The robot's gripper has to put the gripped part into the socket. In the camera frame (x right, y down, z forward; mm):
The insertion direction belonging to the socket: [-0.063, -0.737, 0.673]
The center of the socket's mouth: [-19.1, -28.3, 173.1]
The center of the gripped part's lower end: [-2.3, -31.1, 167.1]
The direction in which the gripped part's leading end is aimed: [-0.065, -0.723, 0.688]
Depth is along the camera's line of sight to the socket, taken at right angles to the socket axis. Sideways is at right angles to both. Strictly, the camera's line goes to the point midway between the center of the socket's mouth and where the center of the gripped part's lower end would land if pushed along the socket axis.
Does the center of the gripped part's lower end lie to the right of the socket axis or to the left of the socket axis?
right
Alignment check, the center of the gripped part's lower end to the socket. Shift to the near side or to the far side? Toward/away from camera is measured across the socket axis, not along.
far side
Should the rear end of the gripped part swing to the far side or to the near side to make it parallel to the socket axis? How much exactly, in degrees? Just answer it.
1° to the far side
